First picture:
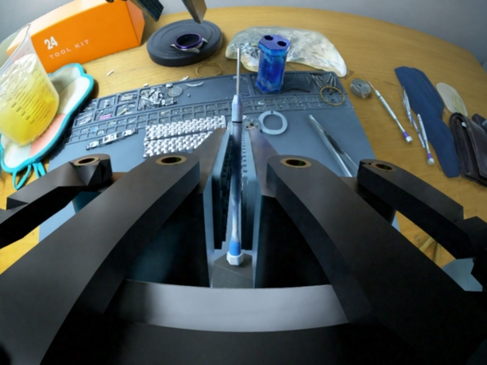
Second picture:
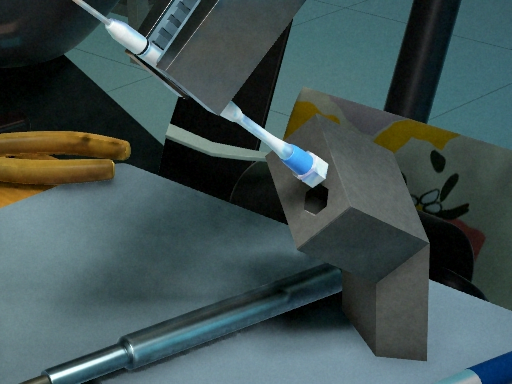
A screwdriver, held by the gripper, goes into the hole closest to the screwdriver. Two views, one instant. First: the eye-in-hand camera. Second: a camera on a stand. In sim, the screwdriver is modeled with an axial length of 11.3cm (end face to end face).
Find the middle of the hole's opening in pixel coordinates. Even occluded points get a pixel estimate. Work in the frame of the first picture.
(234,260)
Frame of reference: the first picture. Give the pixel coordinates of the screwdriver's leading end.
(235,260)
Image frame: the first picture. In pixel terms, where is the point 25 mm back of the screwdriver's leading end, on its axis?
(235,224)
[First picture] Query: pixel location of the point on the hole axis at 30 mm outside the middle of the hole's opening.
(235,215)
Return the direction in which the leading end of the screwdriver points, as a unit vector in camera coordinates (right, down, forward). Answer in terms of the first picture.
[-0.03, 0.94, 0.33]
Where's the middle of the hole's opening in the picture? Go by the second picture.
(316,199)
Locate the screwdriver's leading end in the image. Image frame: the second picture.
(316,173)
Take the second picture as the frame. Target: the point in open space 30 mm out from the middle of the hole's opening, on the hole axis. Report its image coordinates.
(247,167)
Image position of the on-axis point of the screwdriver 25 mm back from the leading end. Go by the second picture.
(264,135)
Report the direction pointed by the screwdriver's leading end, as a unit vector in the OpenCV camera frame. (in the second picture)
[0.61, 0.42, 0.67]
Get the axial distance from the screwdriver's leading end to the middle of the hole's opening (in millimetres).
4.3
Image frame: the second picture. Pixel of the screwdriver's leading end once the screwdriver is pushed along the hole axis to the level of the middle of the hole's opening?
(325,178)
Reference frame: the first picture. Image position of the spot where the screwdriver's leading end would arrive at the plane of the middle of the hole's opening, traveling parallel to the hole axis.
(235,266)
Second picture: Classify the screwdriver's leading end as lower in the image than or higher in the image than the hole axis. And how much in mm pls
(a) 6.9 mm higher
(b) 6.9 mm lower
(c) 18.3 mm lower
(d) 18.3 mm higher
a
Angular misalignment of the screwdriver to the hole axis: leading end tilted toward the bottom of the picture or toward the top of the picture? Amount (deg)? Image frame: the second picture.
7.5 degrees down
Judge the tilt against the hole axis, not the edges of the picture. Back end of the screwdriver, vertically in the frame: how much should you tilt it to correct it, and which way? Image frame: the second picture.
7.5°, down
